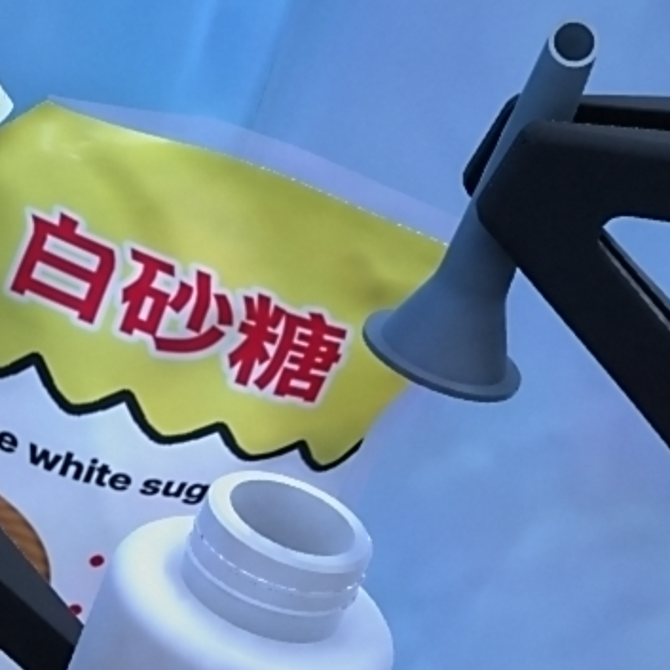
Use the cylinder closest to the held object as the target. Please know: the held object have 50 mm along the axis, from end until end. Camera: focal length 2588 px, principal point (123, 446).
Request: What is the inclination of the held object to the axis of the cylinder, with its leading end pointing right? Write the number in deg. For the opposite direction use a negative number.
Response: 1

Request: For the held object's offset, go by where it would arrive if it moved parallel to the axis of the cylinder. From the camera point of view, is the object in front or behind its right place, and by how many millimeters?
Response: In front, 1.5 mm

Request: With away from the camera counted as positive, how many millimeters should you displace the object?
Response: 1.5 mm
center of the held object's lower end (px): (440, 358)
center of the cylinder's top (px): (292, 516)
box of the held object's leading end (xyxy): [361, 315, 518, 402]
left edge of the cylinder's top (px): (212, 480)
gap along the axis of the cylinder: 32.0 mm
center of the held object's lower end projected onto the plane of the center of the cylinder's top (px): (353, 549)
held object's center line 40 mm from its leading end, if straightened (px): (558, 95)
